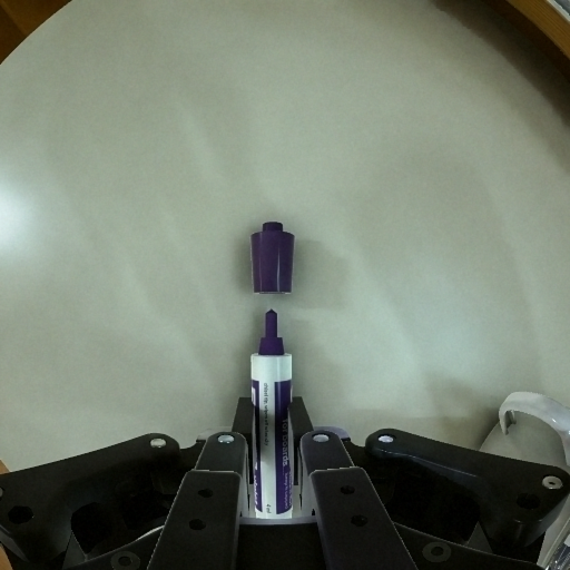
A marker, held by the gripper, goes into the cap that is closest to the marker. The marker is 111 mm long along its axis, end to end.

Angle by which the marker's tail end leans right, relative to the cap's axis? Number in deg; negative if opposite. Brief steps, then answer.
Leading end at [271, 308]
50 mm back along its center line: [272, 424]
If it were straight, that would be at [272, 421]
The difference has a component of 0.3 px left
At about 2.32 px/mm, that's 0.3 / 2.32 = 0.1 mm
Its tail end leans asin(0.1 / 50) = 0° that way
So: 0
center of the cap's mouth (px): [272, 293]
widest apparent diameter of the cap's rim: 27 px
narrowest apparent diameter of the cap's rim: 1 px
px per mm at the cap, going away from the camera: 0.1
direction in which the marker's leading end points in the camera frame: [0.00, -0.99, 0.15]
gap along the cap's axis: 6.4 mm
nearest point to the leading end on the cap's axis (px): [272, 308]
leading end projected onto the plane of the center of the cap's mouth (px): [271, 293]
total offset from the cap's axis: 1.7 mm
